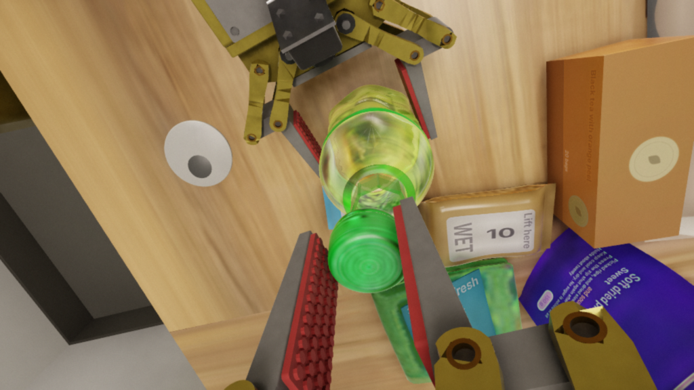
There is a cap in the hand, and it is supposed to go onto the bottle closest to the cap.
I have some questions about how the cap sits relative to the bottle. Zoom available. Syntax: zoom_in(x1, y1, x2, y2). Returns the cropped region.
zoom_in(280, 160, 430, 310)
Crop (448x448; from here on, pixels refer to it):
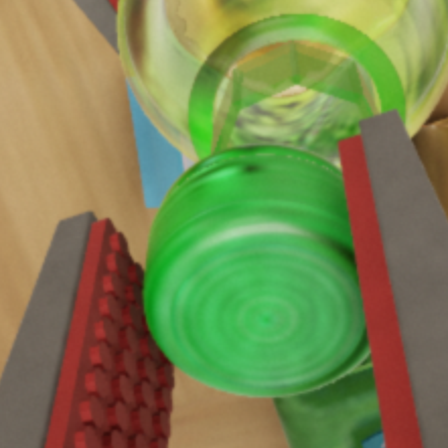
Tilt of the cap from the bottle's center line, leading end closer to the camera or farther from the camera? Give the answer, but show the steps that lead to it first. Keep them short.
If it were straight, the cap would be seen about 30° from end-on
It's seen about 37° from end-on
Its tail end leans 37 - 30 = 7° farther from the camera, so its leading end points closer to the camera
Answer: Closer
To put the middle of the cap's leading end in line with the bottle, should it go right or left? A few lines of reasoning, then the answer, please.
Leading end at [262, 230], bottle at [300, 158]
Gap along the axis ≈ 7.3 mm
Pushed straight on, it lands at [262, 204]
Its miss has a component of 40.7 px left
Scale that way ≈ 7.32 px/mm
Offset = 40.7 / 7.32 = 5.6 mm
Answer: Right
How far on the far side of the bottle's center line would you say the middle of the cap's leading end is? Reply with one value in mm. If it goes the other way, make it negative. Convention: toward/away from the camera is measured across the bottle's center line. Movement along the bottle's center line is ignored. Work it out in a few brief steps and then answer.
Leading end at [262, 230], bottle at [300, 158]
Gap along the axis ≈ 7.3 mm
Pushed straight on, it lands at [262, 204]
Its miss has a component of 43.9 px farther from the camera
Scale that way ≈ 6.49 px/mm
Offset = 43.9 / 6.49 = 6.8 mm
Answer: 6.8
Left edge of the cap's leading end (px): [157, 236]
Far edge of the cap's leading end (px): [268, 311]
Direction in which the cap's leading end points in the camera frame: [0.02, -0.51, 0.86]
